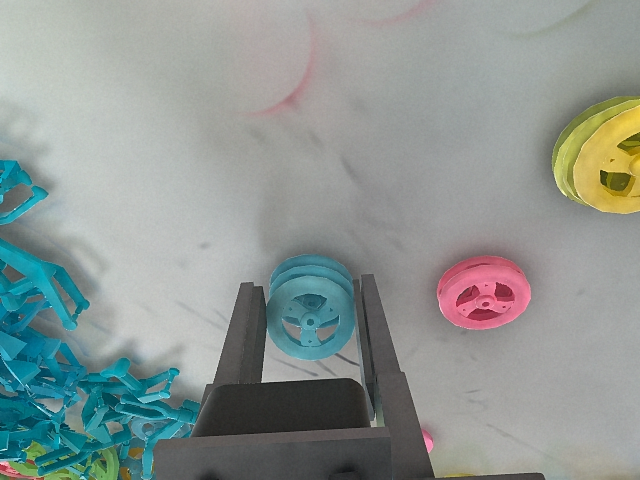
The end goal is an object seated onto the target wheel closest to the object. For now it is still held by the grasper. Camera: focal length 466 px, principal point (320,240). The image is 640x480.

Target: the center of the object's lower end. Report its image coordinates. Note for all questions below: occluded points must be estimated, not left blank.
(310,315)

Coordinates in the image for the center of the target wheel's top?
(311,304)

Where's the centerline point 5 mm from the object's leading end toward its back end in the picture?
(310,322)

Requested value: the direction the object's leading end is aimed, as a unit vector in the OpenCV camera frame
[0.00, -0.29, 0.96]

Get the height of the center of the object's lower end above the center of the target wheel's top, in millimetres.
5.7 mm

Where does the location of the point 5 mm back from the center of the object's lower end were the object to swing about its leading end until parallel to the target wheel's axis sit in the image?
(309,327)

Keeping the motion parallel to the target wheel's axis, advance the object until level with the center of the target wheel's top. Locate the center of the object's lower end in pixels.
(311,303)

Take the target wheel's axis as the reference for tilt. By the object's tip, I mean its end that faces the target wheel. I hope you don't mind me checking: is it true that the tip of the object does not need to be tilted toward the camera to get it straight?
No

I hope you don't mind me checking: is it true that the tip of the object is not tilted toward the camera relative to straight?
Yes

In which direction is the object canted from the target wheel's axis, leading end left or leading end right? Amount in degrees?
left, 0.7 deg
